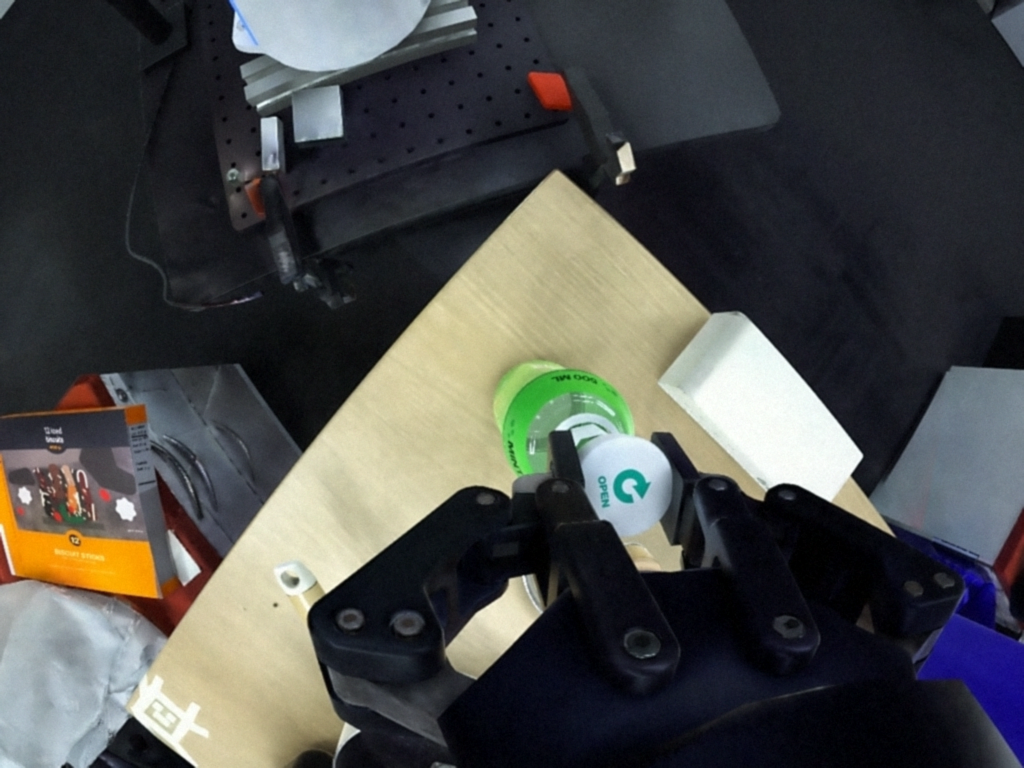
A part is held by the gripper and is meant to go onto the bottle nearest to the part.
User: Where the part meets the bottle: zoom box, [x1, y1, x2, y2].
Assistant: [470, 380, 650, 560]
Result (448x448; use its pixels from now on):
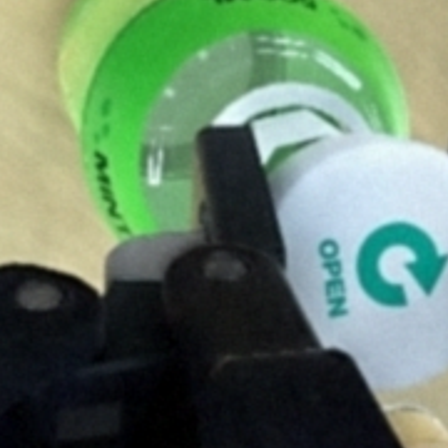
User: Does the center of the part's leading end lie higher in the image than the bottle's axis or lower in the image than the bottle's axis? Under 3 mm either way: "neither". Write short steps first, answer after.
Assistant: Leading end at [354, 246], bottle at [314, 204]
Gap along the axis ≈ 31.7 mm
Pushed straight on, it lands at [302, 195]
Its miss has a component of 8.9 px toward the top of the picture
Scale that way ≈ 6.34 px/mm
Offset = 8.9 / 6.34 = 1.4 mm
Answer: neither
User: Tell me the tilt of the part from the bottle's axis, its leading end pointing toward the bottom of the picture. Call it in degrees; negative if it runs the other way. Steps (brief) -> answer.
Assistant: Leading end at [354, 246]
20 mm back along its center line: [387, 265]
If it were straight, that would be at [397, 289]
The difference has a component of 24.7 px toward the top of the picture
At about 8.35 px/mm, that's 24.7 / 8.35 = 3.0 mm
Its tail end leans asin(3.0 / 20) = 9° that way, so its leading end points toward the bottom of the picture
Answer: +9
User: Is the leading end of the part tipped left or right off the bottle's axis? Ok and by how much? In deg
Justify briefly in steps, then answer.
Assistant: Leading end at [354, 246]
20 mm back along its center line: [387, 265]
If it were straight, that would be at [397, 289]
The difference has a component of 10.7 px left
At about 8.32 px/mm, that's 10.7 / 8.32 = 1.3 mm
Its tail end leans asin(1.3 / 20) = 4° that way, so its leading end points right
Answer: right, 4 deg
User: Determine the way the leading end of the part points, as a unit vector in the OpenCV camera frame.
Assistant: [0.00, 0.08, 1.00]
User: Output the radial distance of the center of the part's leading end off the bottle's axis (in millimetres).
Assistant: 2.4 mm
